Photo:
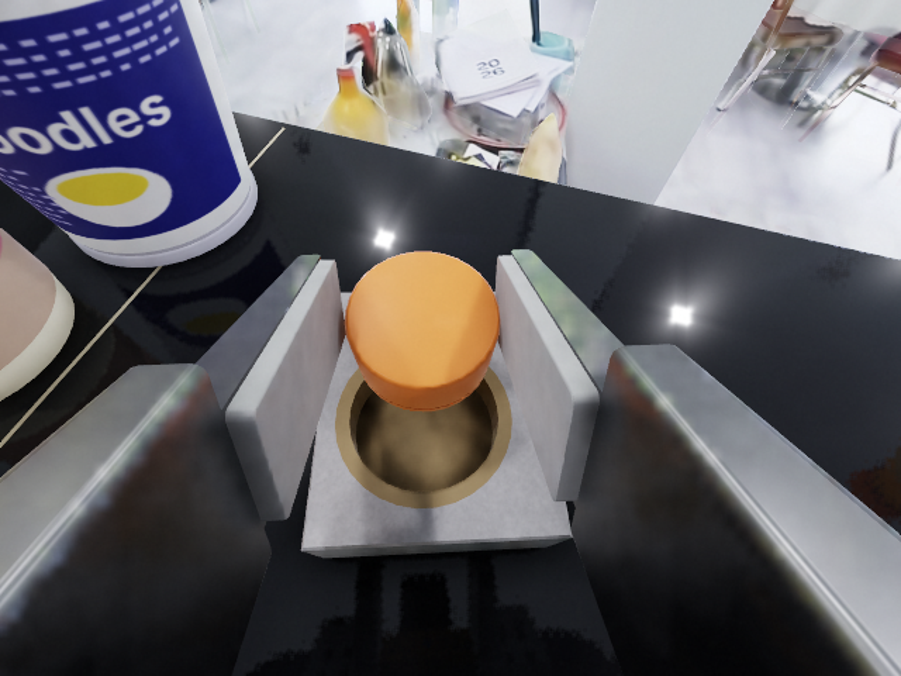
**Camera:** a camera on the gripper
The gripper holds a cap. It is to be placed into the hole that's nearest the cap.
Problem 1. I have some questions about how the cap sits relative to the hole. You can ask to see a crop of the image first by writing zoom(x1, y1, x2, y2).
zoom(230, 260, 560, 590)
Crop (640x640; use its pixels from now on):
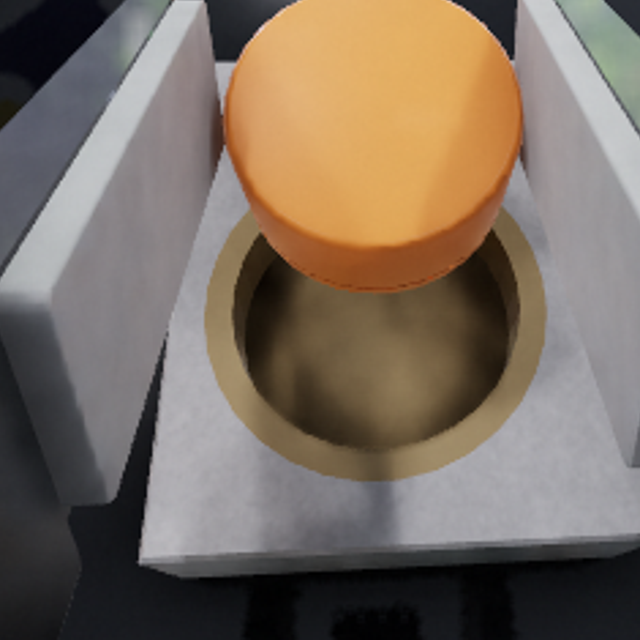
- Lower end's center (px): [377, 167]
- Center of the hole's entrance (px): [377, 299]
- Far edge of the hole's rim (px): [376, 174]
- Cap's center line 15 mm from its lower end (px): [375, 114]
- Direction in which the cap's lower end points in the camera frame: [-0.05, 0.40, 0.92]
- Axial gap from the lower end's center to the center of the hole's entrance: 12.3 mm
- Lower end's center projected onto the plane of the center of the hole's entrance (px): [377, 212]
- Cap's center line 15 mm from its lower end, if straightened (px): [376, 97]

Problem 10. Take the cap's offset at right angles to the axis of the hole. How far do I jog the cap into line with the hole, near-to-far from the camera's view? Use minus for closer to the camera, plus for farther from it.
-12.7 mm

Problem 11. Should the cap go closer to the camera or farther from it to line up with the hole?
Closer

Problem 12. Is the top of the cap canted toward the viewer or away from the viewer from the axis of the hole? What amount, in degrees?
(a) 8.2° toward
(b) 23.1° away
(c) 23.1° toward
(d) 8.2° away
a

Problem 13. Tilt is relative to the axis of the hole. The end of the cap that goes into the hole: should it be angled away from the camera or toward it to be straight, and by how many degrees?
Toward the camera, 8.2°
